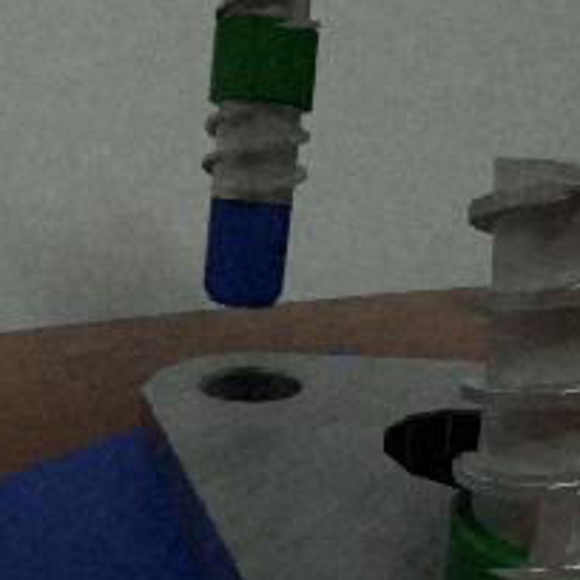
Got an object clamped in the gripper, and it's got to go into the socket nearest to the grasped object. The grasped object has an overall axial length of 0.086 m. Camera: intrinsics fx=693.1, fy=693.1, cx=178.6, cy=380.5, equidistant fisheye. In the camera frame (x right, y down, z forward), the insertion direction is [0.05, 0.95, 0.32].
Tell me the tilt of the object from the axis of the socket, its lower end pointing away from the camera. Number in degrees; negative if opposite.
-2
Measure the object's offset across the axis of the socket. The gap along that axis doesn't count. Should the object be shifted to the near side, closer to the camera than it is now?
No
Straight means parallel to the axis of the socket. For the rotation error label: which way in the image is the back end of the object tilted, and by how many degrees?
Right, 8°
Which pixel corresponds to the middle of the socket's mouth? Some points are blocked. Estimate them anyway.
(253,383)
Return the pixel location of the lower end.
(241,302)
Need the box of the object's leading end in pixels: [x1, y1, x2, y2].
[205, 295, 276, 310]
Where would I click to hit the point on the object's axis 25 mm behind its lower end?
(253,176)
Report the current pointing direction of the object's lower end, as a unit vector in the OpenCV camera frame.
[-0.08, 0.95, 0.29]
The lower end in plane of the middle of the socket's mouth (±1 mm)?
no
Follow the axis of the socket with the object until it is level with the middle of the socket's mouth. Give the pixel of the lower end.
(243,388)
